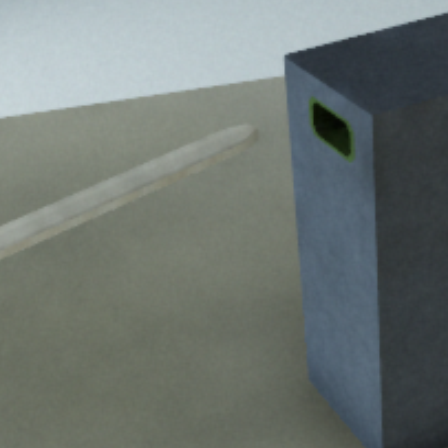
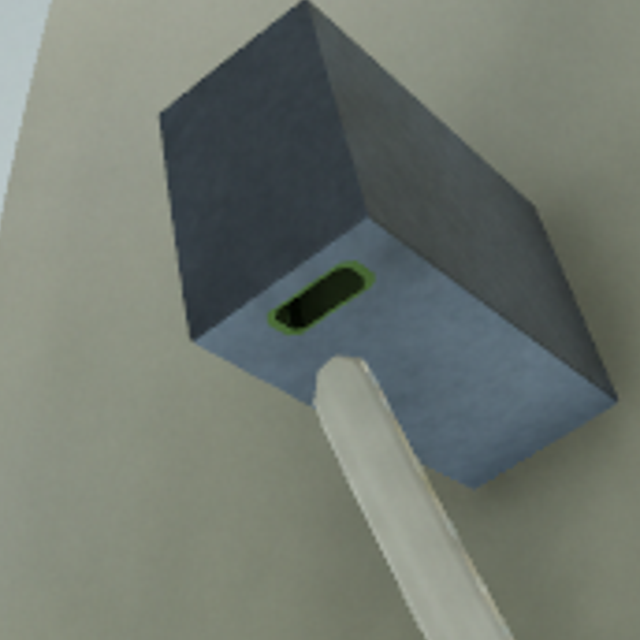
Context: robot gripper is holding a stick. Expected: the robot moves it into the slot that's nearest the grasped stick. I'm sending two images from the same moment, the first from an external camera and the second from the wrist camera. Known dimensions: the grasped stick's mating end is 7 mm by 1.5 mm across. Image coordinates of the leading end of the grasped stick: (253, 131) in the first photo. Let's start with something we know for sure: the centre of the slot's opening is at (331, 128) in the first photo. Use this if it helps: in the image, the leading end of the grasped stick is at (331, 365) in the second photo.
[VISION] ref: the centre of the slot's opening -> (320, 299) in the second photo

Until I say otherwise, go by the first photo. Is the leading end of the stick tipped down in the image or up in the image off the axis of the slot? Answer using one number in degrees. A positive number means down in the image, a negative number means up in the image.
-8
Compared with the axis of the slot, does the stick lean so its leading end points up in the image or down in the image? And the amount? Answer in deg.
up, 8 degrees
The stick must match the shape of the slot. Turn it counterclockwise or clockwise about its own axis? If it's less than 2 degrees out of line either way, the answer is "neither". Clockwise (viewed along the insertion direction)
clockwise
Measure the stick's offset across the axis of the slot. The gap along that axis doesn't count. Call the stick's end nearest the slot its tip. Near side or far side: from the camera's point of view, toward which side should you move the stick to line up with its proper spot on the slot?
Far side
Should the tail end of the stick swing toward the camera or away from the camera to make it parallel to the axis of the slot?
away
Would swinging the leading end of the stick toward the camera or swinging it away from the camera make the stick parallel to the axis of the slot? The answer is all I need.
toward
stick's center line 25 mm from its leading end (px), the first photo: (67, 212)
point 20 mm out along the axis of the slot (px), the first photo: (181, 170)
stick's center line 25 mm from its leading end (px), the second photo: (440, 584)
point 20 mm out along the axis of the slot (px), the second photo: (363, 462)
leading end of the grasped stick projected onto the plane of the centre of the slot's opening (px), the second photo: (309, 281)
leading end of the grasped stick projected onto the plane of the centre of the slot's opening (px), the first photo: (334, 109)
